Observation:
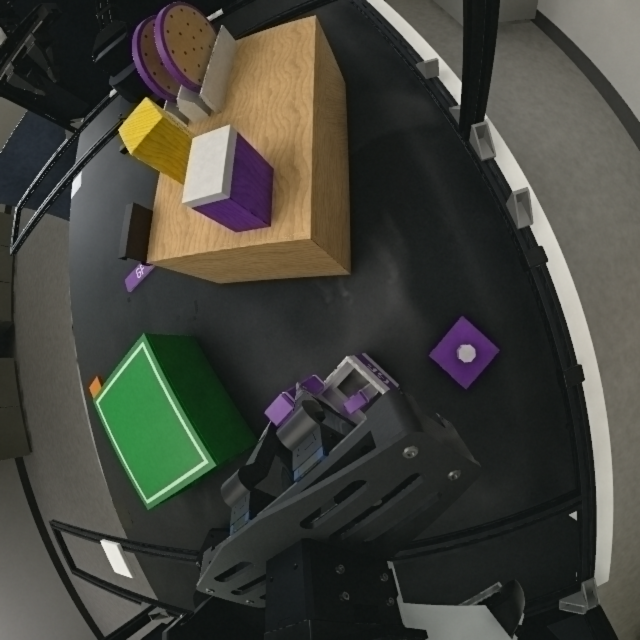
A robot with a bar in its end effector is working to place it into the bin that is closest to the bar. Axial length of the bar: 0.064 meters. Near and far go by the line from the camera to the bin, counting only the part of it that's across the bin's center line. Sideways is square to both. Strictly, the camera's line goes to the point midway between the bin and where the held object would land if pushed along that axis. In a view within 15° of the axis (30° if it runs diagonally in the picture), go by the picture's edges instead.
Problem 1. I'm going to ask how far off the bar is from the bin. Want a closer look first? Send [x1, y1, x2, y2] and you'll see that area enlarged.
[220, 290, 420, 490]
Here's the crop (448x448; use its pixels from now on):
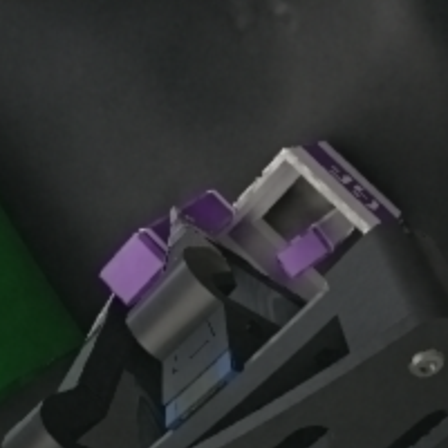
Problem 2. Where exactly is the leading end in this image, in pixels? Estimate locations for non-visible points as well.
(210, 218)
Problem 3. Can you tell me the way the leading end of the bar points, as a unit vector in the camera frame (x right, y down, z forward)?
[0.31, -0.03, 0.95]
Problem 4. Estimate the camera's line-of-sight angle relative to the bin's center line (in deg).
16
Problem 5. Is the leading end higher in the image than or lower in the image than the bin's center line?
Higher
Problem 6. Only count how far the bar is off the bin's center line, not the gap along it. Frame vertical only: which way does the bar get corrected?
Toward the bottom
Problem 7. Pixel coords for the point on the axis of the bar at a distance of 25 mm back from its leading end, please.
(184, 235)
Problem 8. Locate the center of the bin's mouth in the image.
(288, 244)
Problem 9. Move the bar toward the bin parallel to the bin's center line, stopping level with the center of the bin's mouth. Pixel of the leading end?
(223, 213)
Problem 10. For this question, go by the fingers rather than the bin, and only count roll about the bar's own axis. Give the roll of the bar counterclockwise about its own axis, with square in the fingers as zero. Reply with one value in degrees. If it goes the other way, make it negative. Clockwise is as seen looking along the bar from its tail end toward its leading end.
-1
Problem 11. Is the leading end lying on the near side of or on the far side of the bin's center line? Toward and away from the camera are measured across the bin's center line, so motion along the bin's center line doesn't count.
Far side
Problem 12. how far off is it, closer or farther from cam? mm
farther, 16 mm
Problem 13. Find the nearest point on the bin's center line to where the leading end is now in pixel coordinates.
(278, 251)
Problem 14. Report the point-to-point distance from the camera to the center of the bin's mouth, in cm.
26.3 cm
